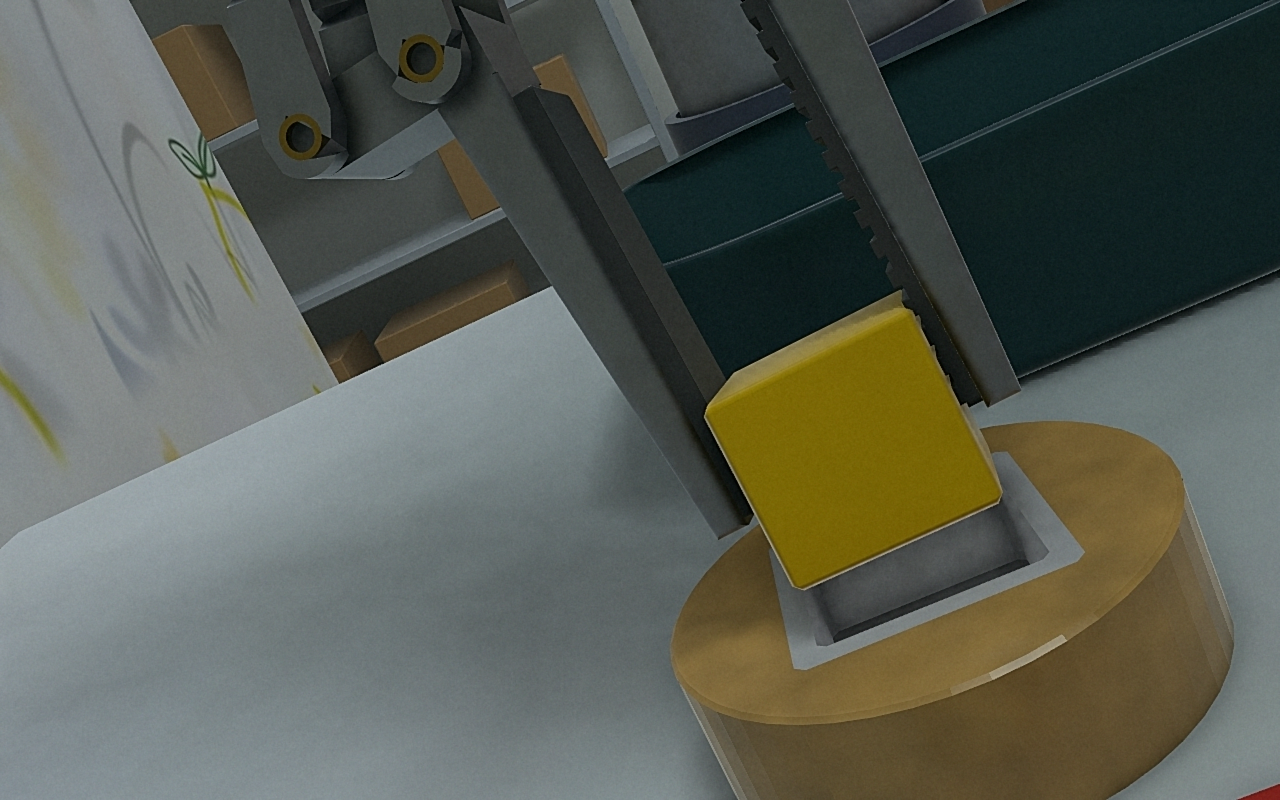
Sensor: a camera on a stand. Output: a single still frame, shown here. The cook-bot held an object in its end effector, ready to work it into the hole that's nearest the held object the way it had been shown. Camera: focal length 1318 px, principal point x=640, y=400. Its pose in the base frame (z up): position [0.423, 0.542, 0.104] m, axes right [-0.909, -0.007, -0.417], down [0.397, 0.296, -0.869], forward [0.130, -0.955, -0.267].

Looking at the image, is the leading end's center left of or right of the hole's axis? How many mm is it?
right, 0.4 mm
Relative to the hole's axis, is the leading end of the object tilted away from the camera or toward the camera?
toward
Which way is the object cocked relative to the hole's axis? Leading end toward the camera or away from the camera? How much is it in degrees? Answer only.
toward, 11 degrees
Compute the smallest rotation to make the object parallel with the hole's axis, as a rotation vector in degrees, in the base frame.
[-11, -4, 0]
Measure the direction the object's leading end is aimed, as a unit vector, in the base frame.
[-0.06, 0.20, -0.98]
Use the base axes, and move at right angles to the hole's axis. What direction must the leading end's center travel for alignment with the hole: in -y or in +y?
-y
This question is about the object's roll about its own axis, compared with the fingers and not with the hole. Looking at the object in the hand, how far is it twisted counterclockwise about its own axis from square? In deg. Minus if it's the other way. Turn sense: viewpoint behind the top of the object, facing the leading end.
0
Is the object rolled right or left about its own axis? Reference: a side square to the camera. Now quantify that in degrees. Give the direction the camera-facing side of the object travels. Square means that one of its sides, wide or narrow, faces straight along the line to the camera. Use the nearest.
left, 7 degrees
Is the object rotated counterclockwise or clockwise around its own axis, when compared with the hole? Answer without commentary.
clockwise
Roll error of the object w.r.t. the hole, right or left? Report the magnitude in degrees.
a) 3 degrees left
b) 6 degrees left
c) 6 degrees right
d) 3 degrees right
b
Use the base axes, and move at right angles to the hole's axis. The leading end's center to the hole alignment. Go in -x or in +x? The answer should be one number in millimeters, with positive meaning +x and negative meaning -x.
0.4
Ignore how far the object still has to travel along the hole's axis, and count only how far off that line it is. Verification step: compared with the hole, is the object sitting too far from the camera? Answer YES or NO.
NO
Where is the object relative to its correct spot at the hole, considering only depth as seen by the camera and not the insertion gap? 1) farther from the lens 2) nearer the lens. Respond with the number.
2
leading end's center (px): x=899, y=519
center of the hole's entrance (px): x=909, y=551
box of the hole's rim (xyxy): [791, 465, 1052, 649]
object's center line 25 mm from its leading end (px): x=815, y=356
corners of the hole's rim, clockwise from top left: x=791, y=547, x=988, y=465, x=1052, y=555, x=817, y=649
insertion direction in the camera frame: [0.42, 0.87, 0.27]
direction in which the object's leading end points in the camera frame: [0.46, 0.88, 0.06]
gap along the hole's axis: 6.0 mm
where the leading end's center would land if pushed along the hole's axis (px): x=915, y=556
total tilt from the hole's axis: 12 degrees
